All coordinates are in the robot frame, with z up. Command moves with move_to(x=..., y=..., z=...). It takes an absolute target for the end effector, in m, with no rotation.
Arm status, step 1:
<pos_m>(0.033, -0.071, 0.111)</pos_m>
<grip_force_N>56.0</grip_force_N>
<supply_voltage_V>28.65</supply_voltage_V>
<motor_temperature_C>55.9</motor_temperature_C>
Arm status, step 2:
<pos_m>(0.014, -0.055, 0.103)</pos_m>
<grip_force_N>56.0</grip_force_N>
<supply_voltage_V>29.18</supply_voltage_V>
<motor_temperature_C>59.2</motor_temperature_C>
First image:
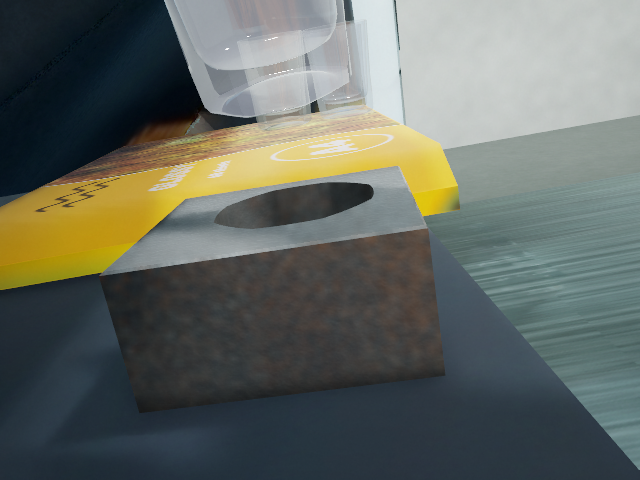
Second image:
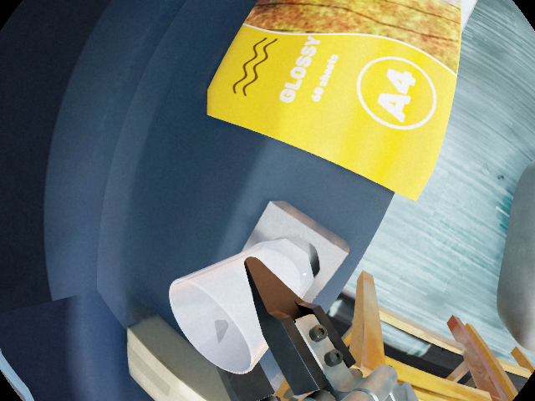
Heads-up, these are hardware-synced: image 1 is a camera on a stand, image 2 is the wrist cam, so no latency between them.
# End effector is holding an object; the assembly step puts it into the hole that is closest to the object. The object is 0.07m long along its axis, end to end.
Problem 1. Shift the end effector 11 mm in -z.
move_to(x=0.014, y=-0.055, z=0.092)
